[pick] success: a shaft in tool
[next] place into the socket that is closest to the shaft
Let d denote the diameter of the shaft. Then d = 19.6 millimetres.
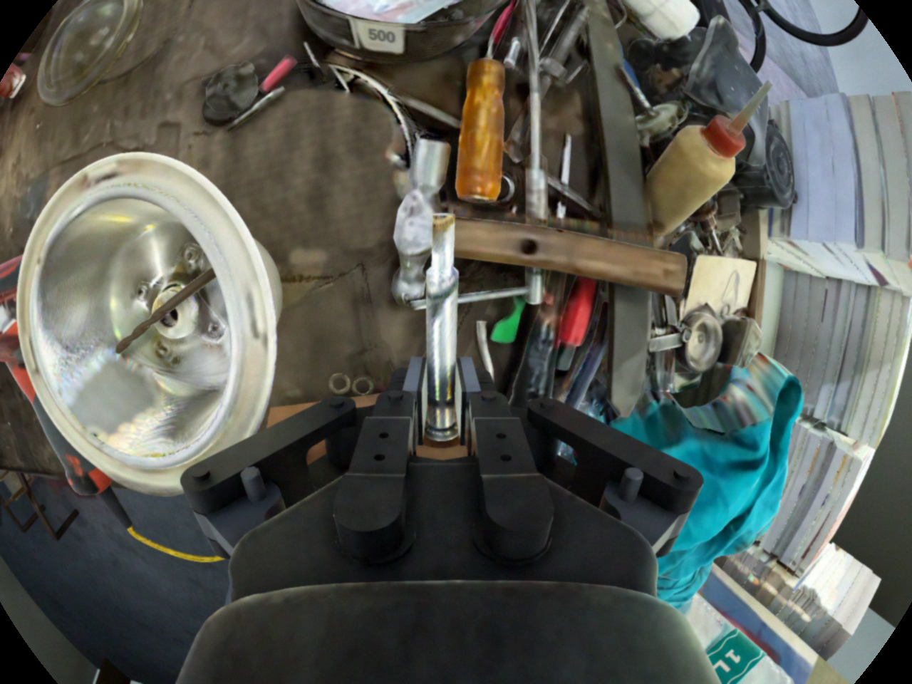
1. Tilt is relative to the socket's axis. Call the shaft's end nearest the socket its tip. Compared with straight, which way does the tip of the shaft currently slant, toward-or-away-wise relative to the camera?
Away from the camera
